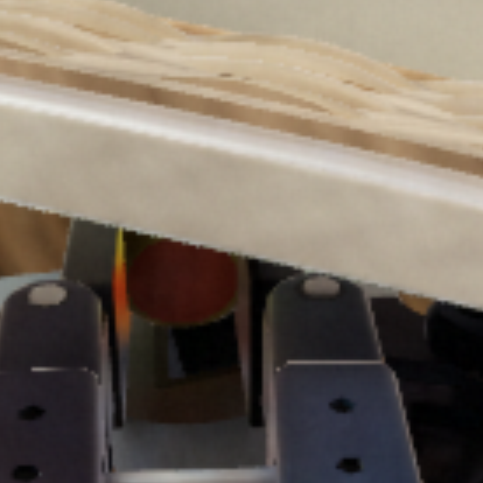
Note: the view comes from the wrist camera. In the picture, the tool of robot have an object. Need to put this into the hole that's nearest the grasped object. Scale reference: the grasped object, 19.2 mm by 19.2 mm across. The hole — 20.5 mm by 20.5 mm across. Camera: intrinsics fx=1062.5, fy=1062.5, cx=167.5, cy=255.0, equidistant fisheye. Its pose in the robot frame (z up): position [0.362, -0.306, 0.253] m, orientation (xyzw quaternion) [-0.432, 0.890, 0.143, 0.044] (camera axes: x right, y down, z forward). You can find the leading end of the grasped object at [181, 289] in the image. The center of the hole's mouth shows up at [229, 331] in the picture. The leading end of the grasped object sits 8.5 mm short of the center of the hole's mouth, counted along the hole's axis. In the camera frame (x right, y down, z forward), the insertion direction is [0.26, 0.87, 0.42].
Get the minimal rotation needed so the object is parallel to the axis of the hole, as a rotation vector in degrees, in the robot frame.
[1, 11, 14]

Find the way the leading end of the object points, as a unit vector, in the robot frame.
[-0.66, 0.62, -0.42]

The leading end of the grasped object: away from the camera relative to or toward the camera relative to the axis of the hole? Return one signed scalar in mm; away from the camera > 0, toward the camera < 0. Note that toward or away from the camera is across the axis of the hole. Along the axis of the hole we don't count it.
2.3

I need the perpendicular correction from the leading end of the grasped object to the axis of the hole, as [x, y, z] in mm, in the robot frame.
[-2.9, -5.2, 0.9]

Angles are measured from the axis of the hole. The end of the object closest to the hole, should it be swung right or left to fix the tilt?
It should be swung right.

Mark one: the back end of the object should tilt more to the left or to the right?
left

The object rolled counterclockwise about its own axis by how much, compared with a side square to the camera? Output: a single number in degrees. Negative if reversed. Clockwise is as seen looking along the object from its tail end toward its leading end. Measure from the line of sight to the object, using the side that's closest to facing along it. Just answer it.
1

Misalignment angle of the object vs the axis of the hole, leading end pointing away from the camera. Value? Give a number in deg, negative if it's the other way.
14

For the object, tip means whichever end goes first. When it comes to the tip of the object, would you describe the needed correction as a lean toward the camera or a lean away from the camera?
Toward

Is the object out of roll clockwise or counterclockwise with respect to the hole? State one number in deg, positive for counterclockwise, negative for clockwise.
-1

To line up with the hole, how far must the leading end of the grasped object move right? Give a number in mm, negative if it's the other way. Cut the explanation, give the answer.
5.5

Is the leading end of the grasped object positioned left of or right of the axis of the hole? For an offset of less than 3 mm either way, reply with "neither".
Left

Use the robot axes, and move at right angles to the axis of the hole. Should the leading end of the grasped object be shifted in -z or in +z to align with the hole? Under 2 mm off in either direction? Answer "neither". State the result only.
neither
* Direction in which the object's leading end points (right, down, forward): [0.03, 0.79, 0.62]
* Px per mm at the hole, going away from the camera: 3.1
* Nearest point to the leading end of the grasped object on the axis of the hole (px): [217, 286]
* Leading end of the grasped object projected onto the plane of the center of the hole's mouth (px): [194, 334]
